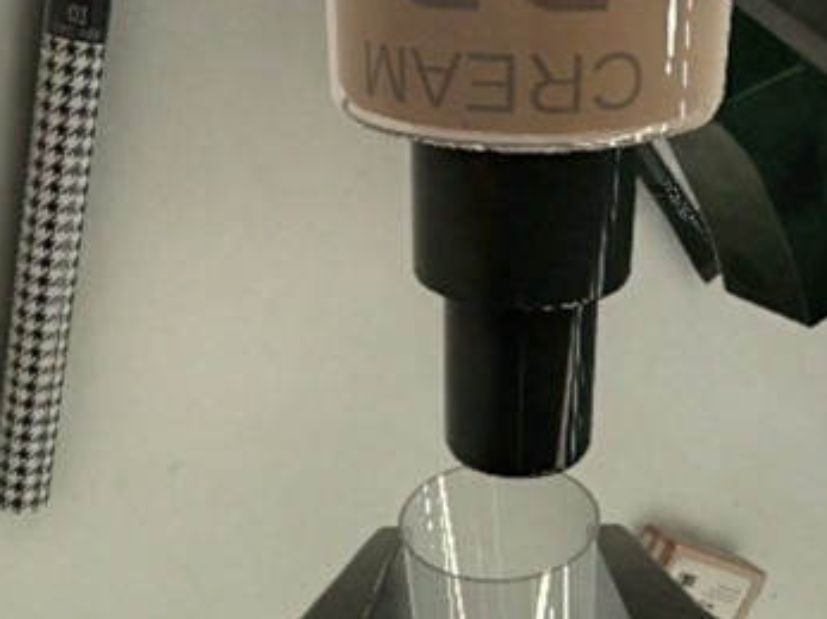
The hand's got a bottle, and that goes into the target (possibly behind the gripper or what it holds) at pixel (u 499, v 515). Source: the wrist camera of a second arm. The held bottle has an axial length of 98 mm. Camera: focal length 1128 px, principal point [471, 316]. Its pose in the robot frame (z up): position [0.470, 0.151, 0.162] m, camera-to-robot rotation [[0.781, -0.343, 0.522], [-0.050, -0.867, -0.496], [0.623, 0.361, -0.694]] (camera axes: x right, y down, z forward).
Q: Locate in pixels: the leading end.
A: [517, 446]
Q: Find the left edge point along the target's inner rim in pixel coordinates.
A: [402, 519]
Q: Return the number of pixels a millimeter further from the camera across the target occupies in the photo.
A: 5.4
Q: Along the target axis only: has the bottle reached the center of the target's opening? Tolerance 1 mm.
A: No
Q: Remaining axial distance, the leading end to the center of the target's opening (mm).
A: 8 mm
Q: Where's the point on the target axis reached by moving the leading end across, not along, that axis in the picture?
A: [496, 456]
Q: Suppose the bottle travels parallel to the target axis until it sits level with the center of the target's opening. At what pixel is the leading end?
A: [519, 505]
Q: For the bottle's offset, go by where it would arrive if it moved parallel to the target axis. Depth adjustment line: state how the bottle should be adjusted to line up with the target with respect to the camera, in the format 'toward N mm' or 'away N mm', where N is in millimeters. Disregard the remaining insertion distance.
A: toward 2 mm
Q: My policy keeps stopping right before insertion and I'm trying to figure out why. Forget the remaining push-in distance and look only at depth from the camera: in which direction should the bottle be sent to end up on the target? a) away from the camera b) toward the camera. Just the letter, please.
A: b
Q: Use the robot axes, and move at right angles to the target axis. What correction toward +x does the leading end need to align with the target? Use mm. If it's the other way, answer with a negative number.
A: -3
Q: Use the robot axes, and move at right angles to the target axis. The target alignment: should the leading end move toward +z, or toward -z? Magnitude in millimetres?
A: 0 mm
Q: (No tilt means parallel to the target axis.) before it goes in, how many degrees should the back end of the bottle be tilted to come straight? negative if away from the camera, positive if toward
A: +4°
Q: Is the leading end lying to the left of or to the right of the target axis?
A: Right
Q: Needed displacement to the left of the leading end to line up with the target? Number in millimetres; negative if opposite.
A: +2
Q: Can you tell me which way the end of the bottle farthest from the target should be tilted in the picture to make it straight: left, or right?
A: Left
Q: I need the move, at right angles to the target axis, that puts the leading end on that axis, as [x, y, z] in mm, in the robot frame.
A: [-2.9, 0.1, -0.2]
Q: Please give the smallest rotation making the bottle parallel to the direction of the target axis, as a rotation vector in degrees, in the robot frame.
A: [1, 0, 5]
